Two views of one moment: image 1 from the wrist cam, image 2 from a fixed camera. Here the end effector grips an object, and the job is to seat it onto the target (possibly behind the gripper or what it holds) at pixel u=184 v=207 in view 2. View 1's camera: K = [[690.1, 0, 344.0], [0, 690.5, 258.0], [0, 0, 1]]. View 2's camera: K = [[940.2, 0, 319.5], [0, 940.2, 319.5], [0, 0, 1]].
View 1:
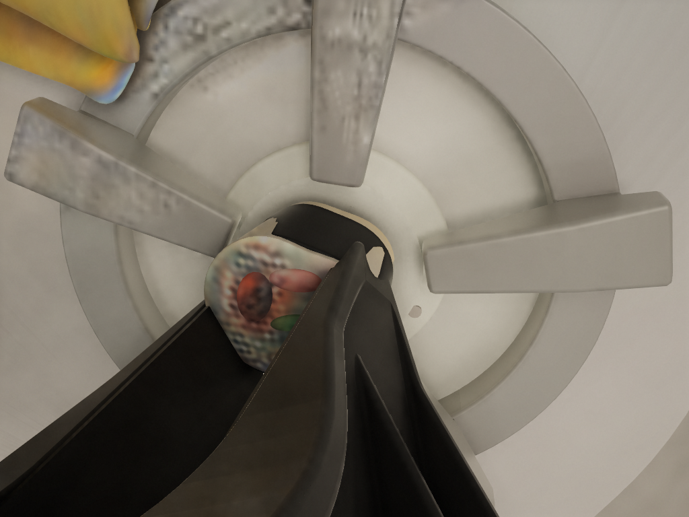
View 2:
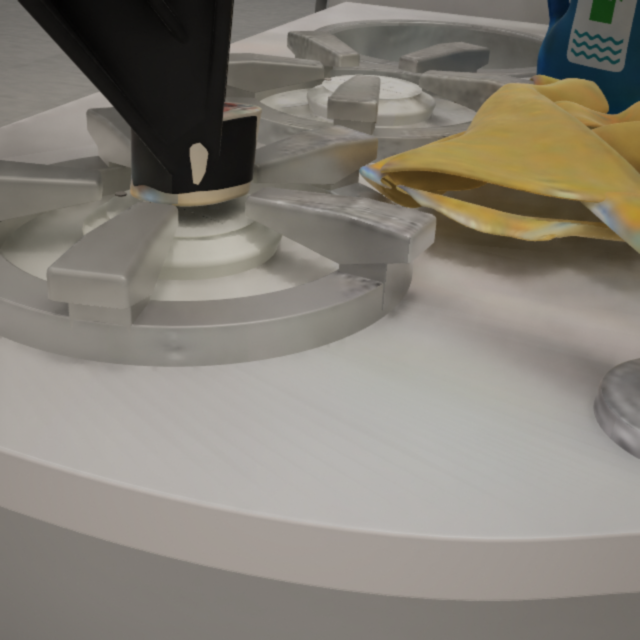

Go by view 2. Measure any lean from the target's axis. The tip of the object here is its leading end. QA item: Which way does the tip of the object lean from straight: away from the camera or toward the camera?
The tip leans 7° toward the camera.
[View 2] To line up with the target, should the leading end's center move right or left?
left
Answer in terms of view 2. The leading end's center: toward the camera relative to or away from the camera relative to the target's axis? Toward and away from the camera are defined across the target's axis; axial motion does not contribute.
toward
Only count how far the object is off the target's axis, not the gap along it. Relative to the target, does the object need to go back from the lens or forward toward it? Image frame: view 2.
Back from the lens, 1 mm.
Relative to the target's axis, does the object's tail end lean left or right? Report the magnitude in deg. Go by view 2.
left, 3 degrees
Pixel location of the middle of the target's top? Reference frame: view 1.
(327, 267)
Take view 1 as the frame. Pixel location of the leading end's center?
(325, 266)
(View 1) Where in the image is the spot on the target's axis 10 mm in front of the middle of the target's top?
(321, 287)
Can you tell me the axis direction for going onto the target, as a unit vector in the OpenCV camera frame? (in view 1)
[0.11, -0.40, 0.91]
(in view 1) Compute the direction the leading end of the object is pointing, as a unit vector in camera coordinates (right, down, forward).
[0.20, -0.49, 0.85]
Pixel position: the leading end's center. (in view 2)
(190, 194)
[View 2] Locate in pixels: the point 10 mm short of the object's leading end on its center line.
(188, 158)
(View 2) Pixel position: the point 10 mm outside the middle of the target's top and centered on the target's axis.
(183, 172)
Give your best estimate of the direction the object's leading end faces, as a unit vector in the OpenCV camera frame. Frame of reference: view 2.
[0.01, 0.94, 0.34]
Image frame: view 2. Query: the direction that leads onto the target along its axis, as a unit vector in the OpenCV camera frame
[-0.05, 0.89, 0.45]
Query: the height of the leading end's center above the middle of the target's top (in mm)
4 mm
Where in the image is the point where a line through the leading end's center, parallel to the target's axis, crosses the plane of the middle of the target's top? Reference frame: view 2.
(190, 208)
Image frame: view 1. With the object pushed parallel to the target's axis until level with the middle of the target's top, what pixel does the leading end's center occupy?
(328, 259)
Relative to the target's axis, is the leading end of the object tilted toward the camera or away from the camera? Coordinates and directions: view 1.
toward
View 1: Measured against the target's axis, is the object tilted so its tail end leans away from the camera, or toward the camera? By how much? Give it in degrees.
away, 7 degrees
